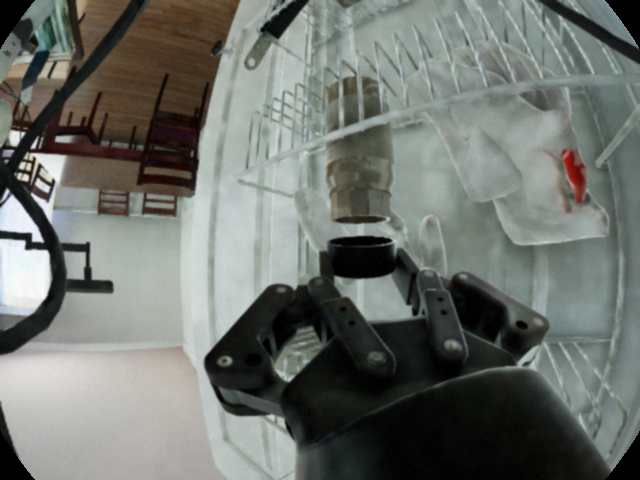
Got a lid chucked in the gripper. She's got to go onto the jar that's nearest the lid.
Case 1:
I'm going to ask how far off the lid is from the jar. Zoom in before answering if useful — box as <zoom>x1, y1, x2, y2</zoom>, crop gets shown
<zoom>290, 170, 410, 290</zoom>
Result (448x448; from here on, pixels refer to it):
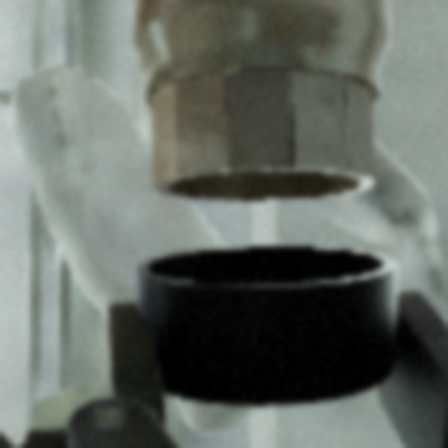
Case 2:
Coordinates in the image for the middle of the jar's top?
(264, 187)
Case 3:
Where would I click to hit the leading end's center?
(266, 263)
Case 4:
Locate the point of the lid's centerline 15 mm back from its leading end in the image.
(267, 349)
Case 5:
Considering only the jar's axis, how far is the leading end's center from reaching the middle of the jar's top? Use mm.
13 mm
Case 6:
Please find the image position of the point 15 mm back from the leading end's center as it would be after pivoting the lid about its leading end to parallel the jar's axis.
(266, 352)
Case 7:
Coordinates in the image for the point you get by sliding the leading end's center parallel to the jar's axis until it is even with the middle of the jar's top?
(264, 185)
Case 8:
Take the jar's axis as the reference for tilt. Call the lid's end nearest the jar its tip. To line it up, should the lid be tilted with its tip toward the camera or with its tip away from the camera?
Tilt it 12° with its tip away from the camera.
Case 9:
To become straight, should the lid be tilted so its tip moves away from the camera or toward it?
It should be tilted so its tip moves away from the camera.
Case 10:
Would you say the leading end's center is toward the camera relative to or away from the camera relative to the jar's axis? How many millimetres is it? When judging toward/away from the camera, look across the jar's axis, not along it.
Hard to tell from this view: probably between 9 mm toward and 11 mm away. A closer look or another angle would help.
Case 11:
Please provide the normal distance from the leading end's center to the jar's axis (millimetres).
3 mm
